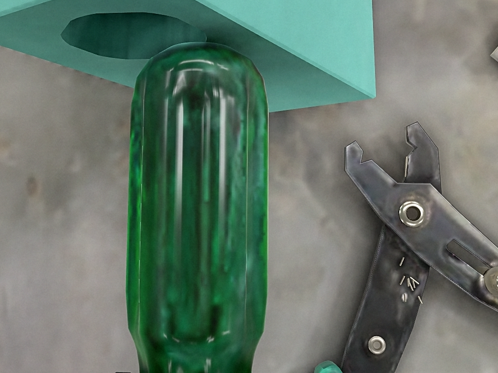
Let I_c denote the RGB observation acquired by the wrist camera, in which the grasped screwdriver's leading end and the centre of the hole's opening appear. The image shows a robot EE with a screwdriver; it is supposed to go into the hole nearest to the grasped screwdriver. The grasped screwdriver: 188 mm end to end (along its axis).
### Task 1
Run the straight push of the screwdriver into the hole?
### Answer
No. Shift the screwdriver 11.7 mm left and 1.2 mm towards the camera. Then push it straight in.
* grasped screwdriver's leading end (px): (200, 48)
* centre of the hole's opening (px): (134, 38)
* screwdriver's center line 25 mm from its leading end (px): (198, 188)
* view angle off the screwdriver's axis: 72 degrees
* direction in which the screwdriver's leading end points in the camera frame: [0.01, -0.99, 0.17]
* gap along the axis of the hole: 1.1 mm
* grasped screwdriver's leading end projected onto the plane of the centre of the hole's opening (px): (200, 42)
